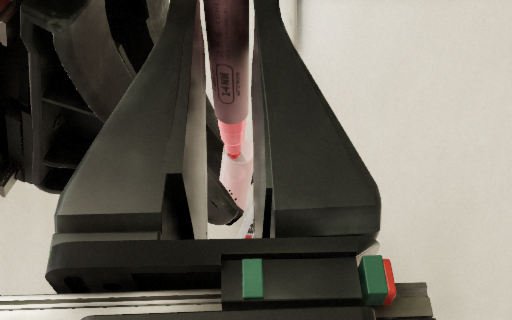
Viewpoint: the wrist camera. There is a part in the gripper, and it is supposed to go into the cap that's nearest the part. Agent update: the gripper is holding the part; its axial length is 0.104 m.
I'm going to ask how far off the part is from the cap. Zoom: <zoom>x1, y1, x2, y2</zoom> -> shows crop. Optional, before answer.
<zoom>170, 70, 300, 200</zoom>
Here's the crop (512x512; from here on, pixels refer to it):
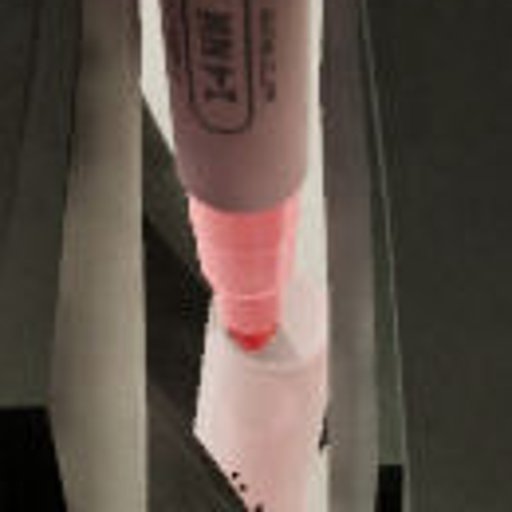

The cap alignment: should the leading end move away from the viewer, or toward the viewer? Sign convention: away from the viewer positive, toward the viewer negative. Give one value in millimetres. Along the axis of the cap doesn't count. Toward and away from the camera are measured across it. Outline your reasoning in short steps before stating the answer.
Leading end at (251, 348), cap at (274, 317)
Gap along the axis ≈ 4.9 mm
Pushed straight in, it lands at (247, 378)
Its miss has a component of 63.7 px toward the viewer
Scale that way ≈ 8.51 px/mm
Offset = 63.7 / 8.51 = 7.5 mm
=> 7.5

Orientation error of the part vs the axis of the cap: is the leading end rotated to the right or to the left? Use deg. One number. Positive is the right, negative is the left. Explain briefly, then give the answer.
Leading end at (251, 348)
30 mm back along its center line: (240, 136)
If it were straight, that would be at (279, 139)
The difference has a component of 39.5 px to the left
At about 12.22 px/mm, that's 39.5 / 12.22 = 3.2 mm
Its tail end leans asin(3.2 / 30) = 6° that way, so its leading end points to the right
=> 6
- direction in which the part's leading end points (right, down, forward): [0.00, 0.58, 0.82]
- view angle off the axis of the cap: 36°
